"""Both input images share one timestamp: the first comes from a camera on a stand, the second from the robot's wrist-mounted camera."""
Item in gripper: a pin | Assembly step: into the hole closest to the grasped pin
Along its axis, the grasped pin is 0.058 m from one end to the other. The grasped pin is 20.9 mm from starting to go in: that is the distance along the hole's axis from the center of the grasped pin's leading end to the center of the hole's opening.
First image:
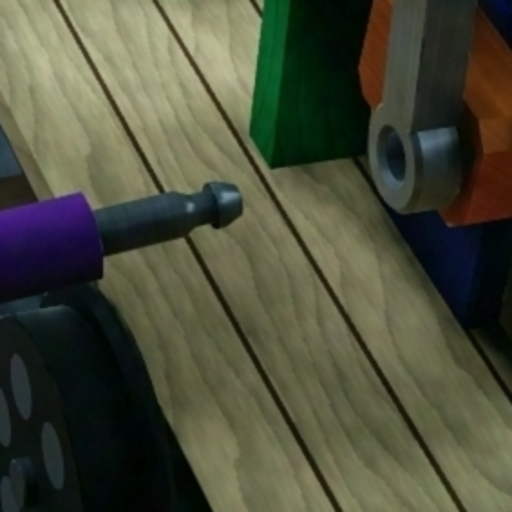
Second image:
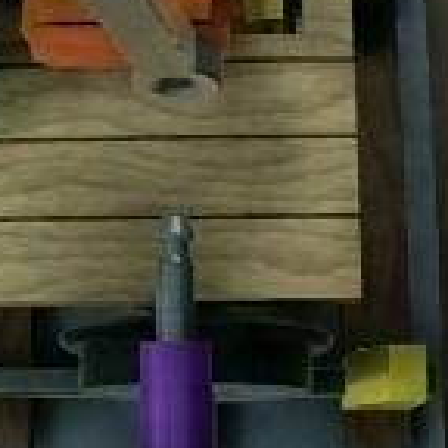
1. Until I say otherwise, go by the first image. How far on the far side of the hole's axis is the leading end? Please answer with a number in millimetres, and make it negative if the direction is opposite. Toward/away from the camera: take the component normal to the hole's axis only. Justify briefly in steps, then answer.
The first image: leading end at (237, 199), hole at (391, 156)
The second image: leading end at (175, 217), hole at (176, 86)
Let g be the gap along the axis, d the offset away from the first image's camera, and s the offset downward in the first image
s ≈ 2.2 mm
In the first image it looks 19.9 mm out along the axis: 0.91 g + 0.42 d = 19.9
In the second image it looks 0.1 mm across the axis (right is positive): -0.67 d + 0.74 s = 0.1
Solving: g = 20.8 mm, d = 2.3 mm
Answer: 2.3

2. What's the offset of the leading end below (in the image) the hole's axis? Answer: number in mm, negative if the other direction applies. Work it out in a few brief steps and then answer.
Leading end at (237, 199), hole at (391, 156)
Gap along the axis ≈ 20.9 mm
Pushed straight in, it lands at (387, 174)
Its miss has a component of 17.1 px down in the image
Scale that way ≈ 7.78 px/mm
Offset = 17.1 / 7.78 = 2.2 mm
Answer: 2.2

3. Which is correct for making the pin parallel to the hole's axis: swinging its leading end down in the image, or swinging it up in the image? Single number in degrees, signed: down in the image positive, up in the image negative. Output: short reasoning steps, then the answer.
Leading end at (237, 199)
20 mm back along its center line: (87, 236)
If it were straight, that would be at (87, 224)
The difference has a component of 11.4 px down in the image
At about 8.1 px/mm, that's 11.4 / 8.1 = 1.4 mm
Its tail end leans asin(1.4 / 20) = 4° that way, so its leading end points up in the image
Answer: 4

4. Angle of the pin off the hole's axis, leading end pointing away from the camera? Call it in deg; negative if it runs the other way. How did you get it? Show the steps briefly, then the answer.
If it were straight, the pin would be seen about 69° from end-on
It's seen about 73° from end-on
Its tail end leans 73 - 69 = 4° away from the camera, so its leading end points toward the camera
Answer: -4
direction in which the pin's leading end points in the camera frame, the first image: [0.93, -0.24, 0.27]
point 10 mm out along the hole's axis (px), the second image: (175, 146)
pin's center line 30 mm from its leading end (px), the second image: (176, 408)
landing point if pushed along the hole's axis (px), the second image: (176, 93)
